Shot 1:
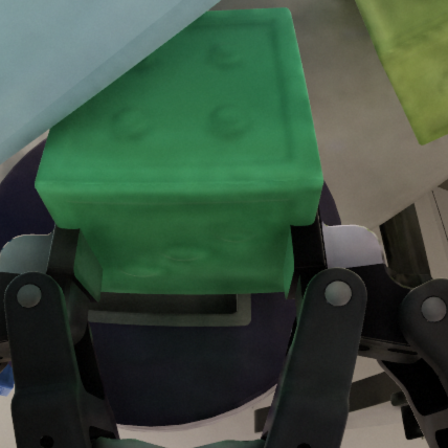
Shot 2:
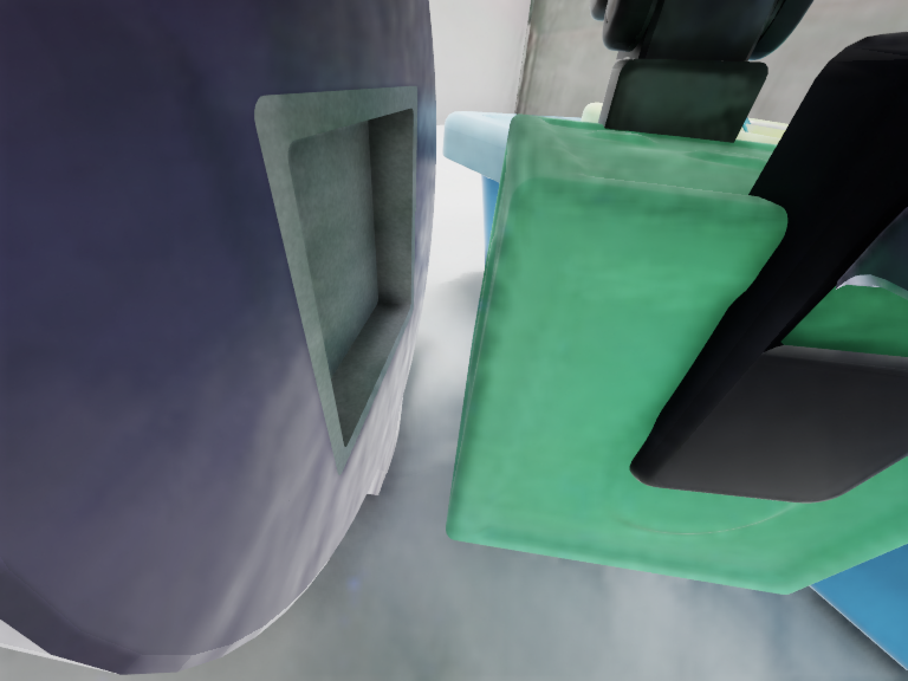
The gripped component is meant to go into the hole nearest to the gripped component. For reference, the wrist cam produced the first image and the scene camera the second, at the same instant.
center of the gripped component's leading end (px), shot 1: (198, 212)
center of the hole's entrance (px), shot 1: (152, 236)
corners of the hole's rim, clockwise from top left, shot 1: (84, 169), (234, 169), (237, 314), (58, 307)
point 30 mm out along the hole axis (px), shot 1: (141, 189)
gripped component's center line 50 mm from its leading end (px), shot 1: (186, 96)
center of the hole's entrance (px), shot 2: (381, 268)
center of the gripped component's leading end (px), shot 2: (479, 310)
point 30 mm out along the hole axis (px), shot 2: (515, 289)
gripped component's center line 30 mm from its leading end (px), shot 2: (652, 337)
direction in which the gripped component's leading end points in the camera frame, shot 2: [-0.99, -0.16, 0.04]
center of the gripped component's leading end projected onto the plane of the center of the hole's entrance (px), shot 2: (351, 290)
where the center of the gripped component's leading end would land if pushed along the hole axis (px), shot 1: (200, 246)

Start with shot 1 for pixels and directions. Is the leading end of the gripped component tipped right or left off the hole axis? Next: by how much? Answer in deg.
right, 1°

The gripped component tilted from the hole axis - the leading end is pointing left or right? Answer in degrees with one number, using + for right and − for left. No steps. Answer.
1

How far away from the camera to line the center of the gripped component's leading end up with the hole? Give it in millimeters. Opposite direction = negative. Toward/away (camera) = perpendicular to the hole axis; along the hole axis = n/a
6.6

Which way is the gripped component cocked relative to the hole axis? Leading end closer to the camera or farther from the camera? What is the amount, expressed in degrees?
closer, 1°

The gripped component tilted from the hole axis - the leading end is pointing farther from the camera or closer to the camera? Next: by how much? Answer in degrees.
closer, 1°

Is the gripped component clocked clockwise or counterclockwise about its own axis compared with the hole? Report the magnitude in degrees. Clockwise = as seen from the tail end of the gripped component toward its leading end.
0°
